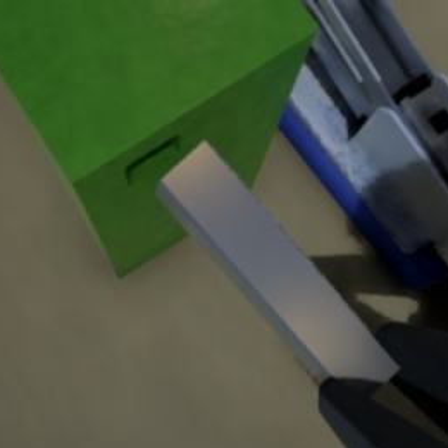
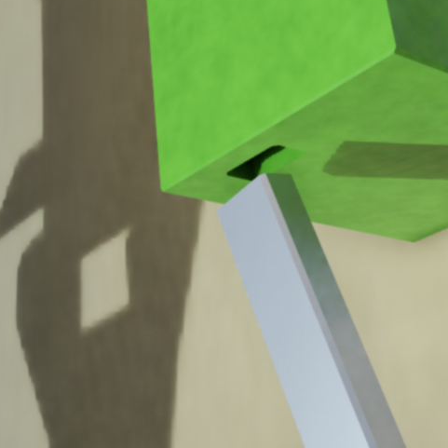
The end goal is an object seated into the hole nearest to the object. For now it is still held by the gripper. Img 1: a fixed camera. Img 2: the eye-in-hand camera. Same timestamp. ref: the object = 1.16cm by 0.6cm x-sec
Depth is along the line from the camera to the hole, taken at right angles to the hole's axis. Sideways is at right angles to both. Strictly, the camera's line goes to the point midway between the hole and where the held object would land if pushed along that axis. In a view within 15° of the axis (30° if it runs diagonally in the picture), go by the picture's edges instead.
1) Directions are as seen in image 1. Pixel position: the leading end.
(180, 167)

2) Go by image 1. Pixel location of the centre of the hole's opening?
(153, 160)

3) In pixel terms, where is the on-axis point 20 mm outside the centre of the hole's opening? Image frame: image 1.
(210, 244)

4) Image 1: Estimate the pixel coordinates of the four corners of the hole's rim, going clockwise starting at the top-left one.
(124, 167), (180, 132), (179, 153), (128, 186)

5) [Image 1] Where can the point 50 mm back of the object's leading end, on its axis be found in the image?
(359, 373)

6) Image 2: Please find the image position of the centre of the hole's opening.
(265, 163)

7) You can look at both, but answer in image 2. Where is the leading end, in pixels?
(251, 193)

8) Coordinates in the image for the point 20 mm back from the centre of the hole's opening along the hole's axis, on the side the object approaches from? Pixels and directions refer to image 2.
(281, 289)

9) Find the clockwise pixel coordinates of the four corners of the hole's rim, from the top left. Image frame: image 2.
(223, 174), (275, 144), (308, 152), (255, 181)

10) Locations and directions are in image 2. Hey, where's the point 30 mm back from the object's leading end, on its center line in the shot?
(329, 389)

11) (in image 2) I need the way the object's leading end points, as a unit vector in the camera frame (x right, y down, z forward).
[-0.35, -0.82, 0.45]

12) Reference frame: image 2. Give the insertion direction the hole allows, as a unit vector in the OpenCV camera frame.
[-0.12, -0.88, 0.46]

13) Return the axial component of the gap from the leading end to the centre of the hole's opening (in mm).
6.6 mm

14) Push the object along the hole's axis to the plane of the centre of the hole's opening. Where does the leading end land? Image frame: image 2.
(247, 153)

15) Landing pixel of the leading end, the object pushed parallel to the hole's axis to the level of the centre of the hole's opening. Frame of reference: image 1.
(160, 138)

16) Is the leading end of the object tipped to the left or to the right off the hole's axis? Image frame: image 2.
Left

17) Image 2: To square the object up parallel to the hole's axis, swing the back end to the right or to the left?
Left

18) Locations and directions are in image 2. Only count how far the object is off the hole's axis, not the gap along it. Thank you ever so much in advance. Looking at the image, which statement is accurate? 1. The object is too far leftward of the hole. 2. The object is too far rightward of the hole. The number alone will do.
1

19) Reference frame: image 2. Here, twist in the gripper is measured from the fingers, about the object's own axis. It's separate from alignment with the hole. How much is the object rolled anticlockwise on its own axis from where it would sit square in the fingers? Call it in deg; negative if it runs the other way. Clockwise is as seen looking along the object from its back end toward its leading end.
1

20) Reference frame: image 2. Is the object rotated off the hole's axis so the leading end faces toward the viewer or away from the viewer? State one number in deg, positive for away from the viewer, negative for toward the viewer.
0

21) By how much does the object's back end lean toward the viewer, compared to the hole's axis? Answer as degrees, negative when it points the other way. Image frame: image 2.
0

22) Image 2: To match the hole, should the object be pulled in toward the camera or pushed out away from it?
Pushed out

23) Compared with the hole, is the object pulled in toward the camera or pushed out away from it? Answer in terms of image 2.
Pulled in

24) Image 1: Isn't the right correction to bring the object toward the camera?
No

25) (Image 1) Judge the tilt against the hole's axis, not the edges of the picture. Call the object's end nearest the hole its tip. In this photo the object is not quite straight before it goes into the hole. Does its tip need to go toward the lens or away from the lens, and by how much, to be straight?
Away from the lens, 12°

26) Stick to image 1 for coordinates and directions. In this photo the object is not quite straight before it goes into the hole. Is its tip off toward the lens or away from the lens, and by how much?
Toward the lens, 12°
